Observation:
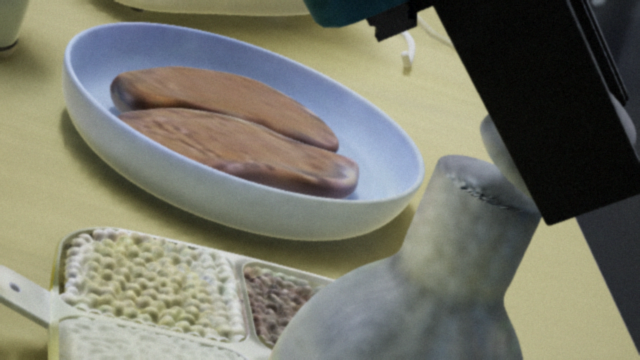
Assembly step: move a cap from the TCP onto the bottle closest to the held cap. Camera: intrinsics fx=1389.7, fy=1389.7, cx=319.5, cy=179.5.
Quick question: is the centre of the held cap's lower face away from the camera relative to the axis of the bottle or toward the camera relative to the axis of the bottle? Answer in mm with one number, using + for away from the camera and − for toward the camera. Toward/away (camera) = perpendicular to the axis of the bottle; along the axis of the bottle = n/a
+4.2
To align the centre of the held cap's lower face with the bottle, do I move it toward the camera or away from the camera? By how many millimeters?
toward, 4.2 mm
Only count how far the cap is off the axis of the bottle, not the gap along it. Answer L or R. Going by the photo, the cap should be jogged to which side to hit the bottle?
L
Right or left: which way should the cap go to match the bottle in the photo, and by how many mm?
Left, 5.3 mm
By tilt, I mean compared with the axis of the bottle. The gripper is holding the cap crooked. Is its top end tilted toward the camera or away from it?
toward
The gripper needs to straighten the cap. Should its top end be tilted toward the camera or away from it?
away
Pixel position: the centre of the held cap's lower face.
[525, 165]
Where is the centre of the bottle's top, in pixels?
[491, 183]
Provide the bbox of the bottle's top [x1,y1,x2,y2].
[437, 154, 546, 214]
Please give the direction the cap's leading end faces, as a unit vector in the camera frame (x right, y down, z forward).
[-0.58, 0.66, 0.48]
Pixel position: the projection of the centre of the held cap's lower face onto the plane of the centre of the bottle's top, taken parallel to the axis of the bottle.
[515, 187]
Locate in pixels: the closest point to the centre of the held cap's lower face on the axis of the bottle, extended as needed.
[501, 161]
